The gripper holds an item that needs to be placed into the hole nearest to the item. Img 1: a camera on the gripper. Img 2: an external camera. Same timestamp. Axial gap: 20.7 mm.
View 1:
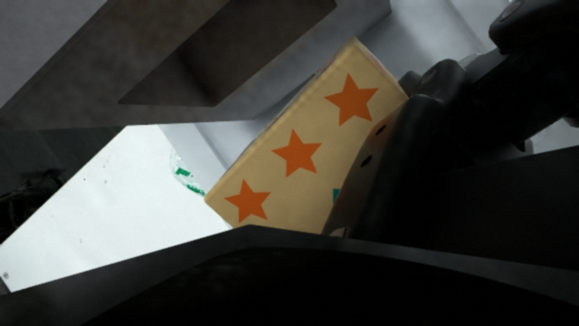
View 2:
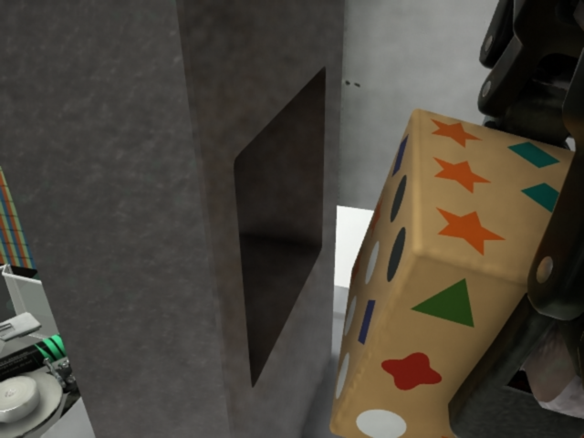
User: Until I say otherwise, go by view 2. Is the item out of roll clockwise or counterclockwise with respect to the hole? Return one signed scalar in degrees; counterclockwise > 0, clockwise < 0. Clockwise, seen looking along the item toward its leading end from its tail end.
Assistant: 2.1

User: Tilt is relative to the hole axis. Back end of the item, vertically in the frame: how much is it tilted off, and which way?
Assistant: 5.8°, down

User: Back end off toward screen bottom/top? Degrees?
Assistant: Toward screen bottom, 5.8°

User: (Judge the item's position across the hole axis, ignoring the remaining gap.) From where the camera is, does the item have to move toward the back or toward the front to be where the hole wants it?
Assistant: front

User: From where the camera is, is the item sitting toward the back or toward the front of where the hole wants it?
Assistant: back

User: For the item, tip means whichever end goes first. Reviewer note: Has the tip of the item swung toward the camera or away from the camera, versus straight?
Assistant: The tip has swung 14.8° toward the camera.
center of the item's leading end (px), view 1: [286, 106]
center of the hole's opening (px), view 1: [243, 47]
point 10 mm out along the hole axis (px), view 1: [262, 74]
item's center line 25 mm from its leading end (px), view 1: [342, 160]
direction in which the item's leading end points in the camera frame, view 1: [-0.72, -0.68, -0.12]
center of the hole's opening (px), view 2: [291, 217]
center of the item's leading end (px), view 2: [372, 262]
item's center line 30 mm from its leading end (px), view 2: [494, 297]
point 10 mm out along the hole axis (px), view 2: [330, 224]
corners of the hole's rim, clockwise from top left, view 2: [325, 64], [322, 248], [251, 391], [232, 160]
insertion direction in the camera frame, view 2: [-0.95, -0.16, 0.28]
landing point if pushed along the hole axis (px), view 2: [290, 247]
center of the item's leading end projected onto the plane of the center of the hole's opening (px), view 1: [249, 53]
